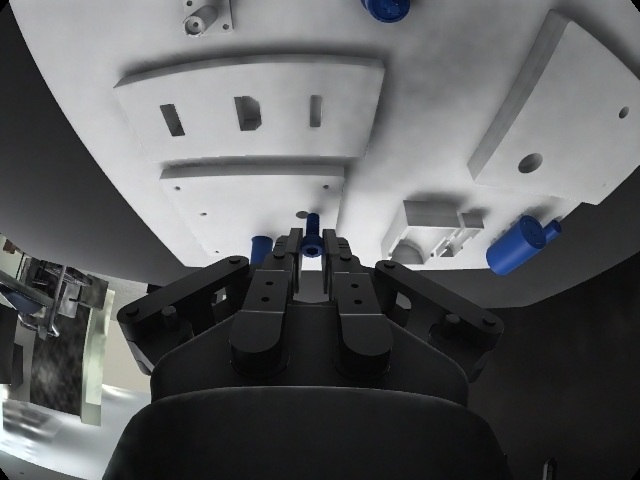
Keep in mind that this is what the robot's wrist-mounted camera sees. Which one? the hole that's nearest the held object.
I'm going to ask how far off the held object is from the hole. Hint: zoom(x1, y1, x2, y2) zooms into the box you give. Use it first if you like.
zoom(260, 180, 360, 280)
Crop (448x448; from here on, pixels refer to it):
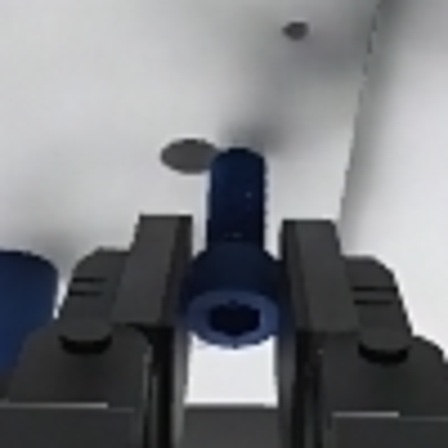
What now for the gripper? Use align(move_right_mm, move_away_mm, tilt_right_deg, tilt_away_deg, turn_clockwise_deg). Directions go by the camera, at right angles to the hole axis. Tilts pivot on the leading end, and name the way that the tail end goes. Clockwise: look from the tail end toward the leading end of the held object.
align(-6.8, 1.8, 1, 13, 0)
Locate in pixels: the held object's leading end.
(238, 165)
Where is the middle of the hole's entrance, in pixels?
(191, 157)
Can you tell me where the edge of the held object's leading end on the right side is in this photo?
(266, 166)
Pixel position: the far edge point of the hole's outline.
(191, 173)
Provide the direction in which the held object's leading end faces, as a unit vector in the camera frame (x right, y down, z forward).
[0.00, -0.76, 0.65]
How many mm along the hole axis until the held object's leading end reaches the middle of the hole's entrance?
2 mm
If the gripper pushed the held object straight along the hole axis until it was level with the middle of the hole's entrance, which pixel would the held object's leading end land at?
(238, 151)
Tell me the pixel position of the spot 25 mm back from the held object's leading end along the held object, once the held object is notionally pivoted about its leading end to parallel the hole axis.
(236, 322)
